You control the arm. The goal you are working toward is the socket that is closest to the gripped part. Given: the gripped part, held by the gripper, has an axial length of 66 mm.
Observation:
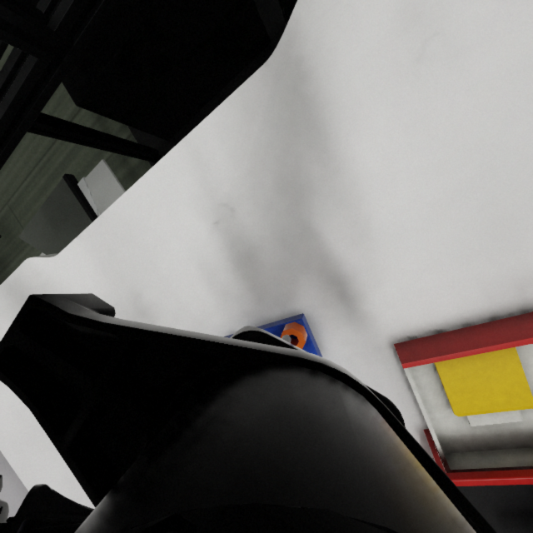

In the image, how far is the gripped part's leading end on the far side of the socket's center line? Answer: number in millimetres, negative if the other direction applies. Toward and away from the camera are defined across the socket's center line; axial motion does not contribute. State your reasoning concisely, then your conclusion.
Leading end at (287, 336), socket at (292, 340)
Gap along the axis ≈ 10.8 mm
Pushed straight in, it lands at (290, 329)
Its miss has a component of 9.1 px closer to the camera
Scale that way ≈ 1.08 px/mm
Offset = 9.1 / 1.08 = 8.4 mm
Answer: -8.4
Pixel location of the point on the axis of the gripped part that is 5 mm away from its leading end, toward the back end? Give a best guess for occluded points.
(286, 339)
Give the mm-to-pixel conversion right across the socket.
1.3
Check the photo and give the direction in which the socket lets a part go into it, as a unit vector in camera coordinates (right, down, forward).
[0.29, -0.23, 0.93]
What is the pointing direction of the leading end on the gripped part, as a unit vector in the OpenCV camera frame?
[0.24, -0.24, 0.94]
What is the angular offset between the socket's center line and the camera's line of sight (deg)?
32°
